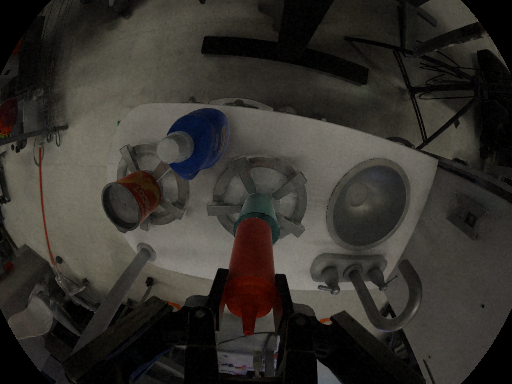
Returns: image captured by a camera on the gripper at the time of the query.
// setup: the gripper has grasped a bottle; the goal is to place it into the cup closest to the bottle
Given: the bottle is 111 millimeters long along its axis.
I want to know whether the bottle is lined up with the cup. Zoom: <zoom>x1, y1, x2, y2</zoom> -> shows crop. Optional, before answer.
<zoom>160, 160, 360, 360</zoom>
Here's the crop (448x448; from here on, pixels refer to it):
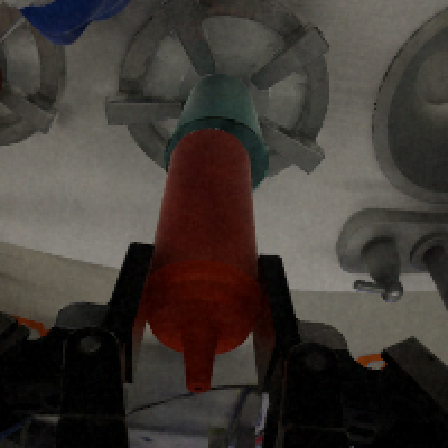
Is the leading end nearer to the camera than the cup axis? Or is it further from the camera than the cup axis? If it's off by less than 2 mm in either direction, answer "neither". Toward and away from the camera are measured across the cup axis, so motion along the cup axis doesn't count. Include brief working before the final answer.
Leading end at (210, 162), cup at (216, 163)
Gap along the axis ≈ 8.5 mm
Pushed straight in, it lands at (210, 152)
Its miss has a component of 9.7 px nearer to the camera
Scale that way ≈ 1.81 px/mm
Offset = 9.7 / 1.81 = 5.4 mm
Final answer: nearer
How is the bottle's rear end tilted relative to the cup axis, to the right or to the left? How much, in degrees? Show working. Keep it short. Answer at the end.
Leading end at (210, 162)
50 mm back along its center line: (205, 234)
If it were straight, that would be at (203, 239)
The difference has a component of 2.0 px to the right
At about 2.9 px/mm, that's 2.0 / 2.9 = 0.7 mm
Its rear end leans asin(0.7 / 50) = 1° that way, so its leading end points to the left
Final answer: 1° right
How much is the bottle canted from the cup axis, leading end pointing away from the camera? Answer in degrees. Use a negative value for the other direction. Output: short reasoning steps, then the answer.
If it were straight, the bottle would be seen about 33° from end-on
It's seen about 30° from end-on
Its rear end leans 33 - 30 = 3° nearer to the camera, so its leading end points further from the camera
Final answer: 3
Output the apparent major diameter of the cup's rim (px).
100
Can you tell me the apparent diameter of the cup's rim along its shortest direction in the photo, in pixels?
82
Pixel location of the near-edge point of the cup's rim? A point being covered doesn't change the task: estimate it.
(219, 118)
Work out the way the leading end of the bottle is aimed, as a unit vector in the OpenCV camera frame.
[0.02, -0.31, 0.95]
